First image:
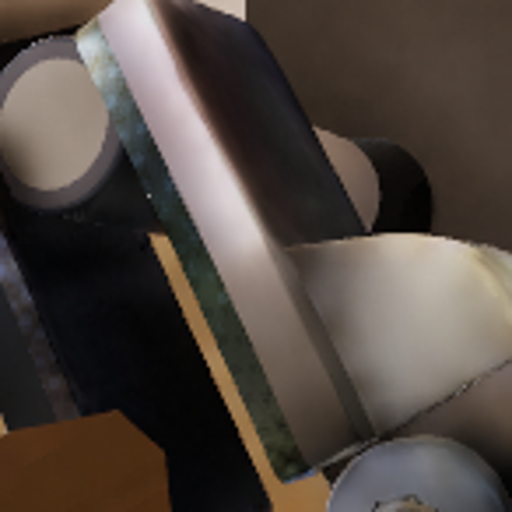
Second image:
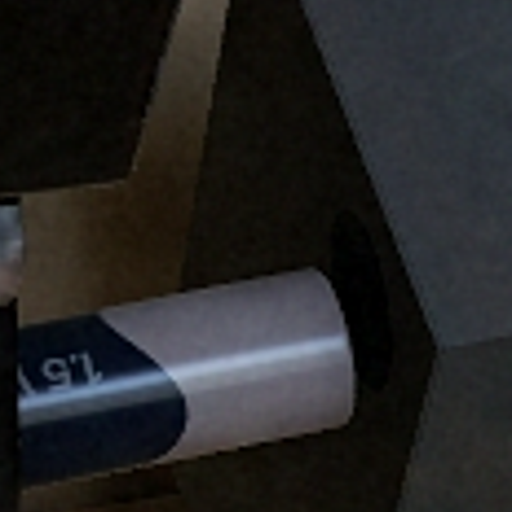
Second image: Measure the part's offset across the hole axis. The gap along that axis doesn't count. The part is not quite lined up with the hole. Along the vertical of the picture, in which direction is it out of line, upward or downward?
Downward
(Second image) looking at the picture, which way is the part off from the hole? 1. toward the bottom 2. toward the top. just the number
1
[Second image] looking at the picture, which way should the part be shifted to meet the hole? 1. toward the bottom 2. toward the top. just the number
2
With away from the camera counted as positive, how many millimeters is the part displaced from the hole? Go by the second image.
-1.0 mm
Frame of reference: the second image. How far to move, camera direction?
1.0 mm away from the camera.
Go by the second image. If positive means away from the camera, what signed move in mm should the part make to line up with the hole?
+1.0 mm
